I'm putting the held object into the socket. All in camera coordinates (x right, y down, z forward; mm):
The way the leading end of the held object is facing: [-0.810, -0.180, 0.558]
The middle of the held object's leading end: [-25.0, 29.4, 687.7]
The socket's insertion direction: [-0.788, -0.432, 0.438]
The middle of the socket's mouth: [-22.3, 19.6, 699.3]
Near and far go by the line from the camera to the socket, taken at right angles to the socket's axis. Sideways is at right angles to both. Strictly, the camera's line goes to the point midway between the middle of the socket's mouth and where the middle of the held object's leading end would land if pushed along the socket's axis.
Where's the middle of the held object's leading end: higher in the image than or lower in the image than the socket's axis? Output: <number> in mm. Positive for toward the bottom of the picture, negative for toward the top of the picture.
10

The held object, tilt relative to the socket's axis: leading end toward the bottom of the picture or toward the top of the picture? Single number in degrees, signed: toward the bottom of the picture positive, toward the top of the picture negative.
13

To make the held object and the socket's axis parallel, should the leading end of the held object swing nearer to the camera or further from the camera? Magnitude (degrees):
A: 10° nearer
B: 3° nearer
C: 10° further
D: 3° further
A

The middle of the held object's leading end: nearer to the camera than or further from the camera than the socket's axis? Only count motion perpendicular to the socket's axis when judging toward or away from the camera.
Nearer
